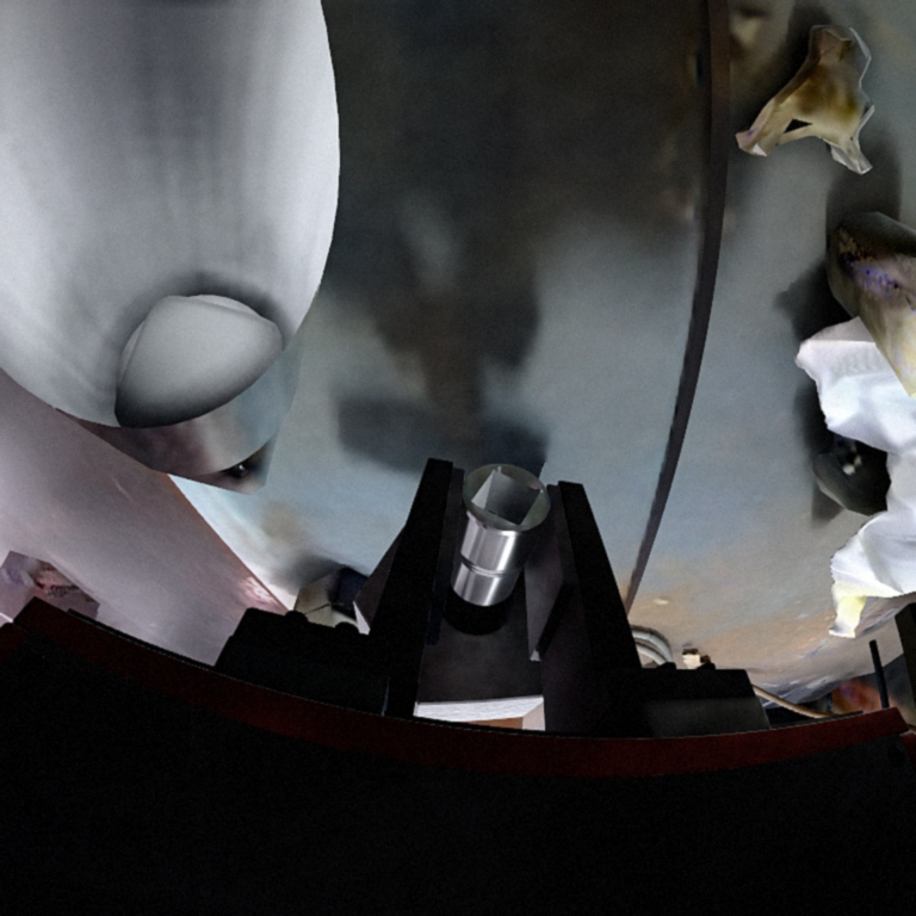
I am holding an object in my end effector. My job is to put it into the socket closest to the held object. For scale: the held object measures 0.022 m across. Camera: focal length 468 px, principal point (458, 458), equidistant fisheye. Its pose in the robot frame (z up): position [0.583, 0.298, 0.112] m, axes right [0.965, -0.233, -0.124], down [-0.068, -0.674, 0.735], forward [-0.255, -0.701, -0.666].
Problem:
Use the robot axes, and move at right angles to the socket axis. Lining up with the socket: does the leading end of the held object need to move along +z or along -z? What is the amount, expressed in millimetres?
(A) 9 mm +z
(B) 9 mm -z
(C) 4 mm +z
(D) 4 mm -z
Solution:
C
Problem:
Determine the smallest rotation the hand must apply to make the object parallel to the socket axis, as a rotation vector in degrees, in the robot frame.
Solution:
[4, -2, 0]
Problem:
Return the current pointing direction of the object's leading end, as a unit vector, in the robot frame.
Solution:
[-0.34, -0.94, 0.08]
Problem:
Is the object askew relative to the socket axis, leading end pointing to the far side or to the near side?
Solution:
Near side
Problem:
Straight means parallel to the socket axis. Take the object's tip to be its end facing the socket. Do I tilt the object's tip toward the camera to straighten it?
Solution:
No.
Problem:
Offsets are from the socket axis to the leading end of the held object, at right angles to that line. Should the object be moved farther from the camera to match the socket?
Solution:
No
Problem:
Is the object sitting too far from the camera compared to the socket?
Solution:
Yes
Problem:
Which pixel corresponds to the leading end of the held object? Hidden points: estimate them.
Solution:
(482, 577)
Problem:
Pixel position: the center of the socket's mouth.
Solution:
(475, 599)
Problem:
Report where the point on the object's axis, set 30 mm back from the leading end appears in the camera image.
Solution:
(500, 515)
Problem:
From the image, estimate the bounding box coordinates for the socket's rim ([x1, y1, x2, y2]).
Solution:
[437, 565, 513, 635]
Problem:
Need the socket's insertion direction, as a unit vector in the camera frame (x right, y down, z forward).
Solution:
[-0.11, 0.66, 0.75]
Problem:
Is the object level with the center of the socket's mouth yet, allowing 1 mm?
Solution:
No
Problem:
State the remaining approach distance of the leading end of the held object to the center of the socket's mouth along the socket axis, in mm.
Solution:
8 mm
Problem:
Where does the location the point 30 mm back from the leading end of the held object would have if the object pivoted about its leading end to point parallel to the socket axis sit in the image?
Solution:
(500, 522)
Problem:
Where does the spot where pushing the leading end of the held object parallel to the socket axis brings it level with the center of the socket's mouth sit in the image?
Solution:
(477, 589)
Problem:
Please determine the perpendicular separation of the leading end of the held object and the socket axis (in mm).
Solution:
4 mm
